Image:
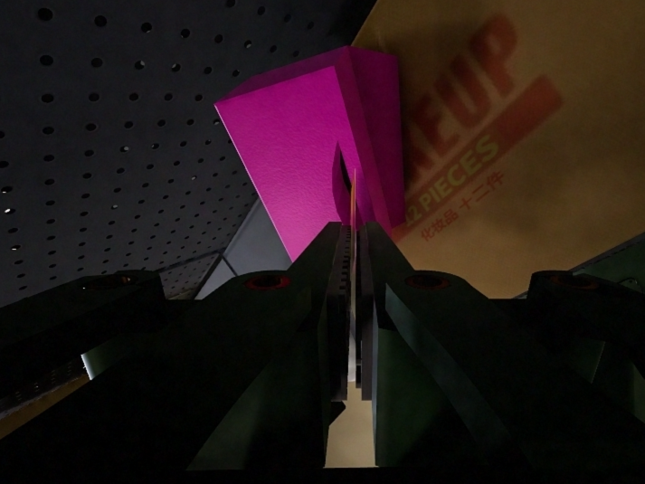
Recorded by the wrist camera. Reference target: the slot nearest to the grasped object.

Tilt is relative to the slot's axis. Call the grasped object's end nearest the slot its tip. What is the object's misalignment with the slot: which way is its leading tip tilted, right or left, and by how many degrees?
Left, 5 degrees

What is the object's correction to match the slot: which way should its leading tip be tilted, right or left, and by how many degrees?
Right, 5 degrees

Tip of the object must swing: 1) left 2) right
2

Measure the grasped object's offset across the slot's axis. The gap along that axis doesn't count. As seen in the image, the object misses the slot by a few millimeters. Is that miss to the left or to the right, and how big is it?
To the right, 8 mm

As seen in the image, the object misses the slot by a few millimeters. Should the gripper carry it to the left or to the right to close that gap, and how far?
To the left, 8 mm

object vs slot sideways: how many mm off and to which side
8 mm, right

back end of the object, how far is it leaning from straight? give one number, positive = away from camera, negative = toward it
+5°

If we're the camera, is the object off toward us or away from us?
away from us
